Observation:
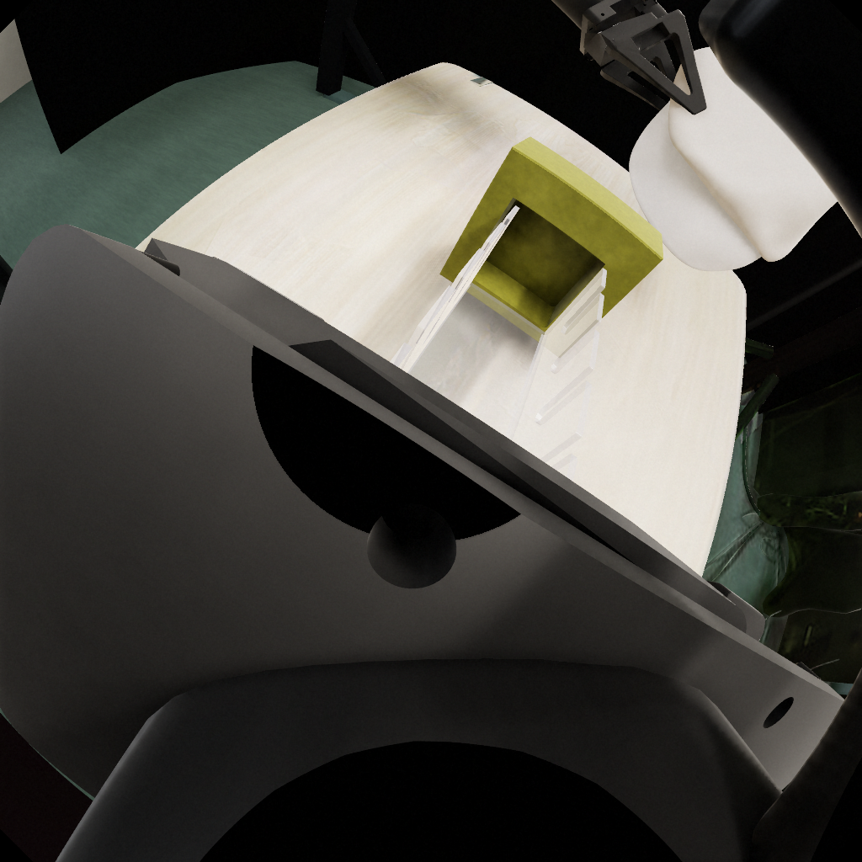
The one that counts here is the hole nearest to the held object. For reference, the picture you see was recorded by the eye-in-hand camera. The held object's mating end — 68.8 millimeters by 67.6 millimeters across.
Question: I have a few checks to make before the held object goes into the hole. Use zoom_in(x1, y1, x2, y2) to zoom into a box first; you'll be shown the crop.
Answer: zoom_in(350, 90, 710, 450)
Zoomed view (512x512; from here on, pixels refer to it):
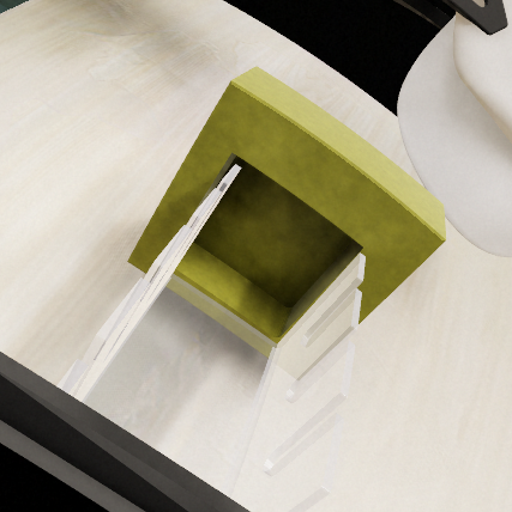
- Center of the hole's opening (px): (257, 252)
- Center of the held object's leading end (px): (260, 263)
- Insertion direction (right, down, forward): [0.43, -0.72, 0.54]
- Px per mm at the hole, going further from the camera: 1.8
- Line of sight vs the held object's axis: 27.5°
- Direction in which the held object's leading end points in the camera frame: [0.39, -0.71, 0.59]
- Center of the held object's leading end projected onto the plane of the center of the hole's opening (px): (263, 257)
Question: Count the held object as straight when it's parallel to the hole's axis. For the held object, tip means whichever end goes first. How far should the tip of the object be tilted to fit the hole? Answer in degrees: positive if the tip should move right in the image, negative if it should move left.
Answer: +1.8°
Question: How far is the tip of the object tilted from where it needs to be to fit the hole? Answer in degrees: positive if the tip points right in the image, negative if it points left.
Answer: -1.8°
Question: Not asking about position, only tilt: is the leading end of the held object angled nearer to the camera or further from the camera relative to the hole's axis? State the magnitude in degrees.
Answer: 3.6° further
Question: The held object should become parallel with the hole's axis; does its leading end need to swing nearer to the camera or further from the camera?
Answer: Nearer
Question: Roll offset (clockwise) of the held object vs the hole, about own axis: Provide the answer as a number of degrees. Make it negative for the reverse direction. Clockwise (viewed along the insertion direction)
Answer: -0.1
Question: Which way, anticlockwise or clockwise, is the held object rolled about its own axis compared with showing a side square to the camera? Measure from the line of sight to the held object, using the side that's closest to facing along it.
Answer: Clockwise
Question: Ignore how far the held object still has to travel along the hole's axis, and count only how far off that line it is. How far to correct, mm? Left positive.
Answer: 3.4 mm
